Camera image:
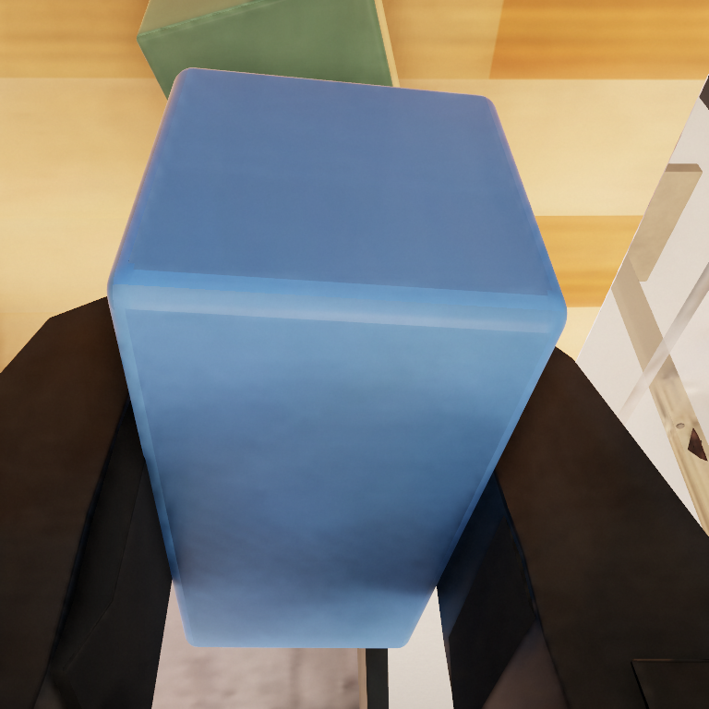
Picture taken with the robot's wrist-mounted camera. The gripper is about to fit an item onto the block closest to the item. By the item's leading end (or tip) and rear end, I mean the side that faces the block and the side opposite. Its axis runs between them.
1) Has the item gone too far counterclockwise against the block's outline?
No
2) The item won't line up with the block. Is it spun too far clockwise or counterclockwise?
It's spun 21° too far clockwise.
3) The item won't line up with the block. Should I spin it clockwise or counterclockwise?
Spin it 21° counterclockwise.
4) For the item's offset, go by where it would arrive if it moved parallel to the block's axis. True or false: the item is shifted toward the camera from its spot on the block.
True
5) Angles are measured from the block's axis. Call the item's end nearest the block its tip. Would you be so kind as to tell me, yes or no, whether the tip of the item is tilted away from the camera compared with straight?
Yes
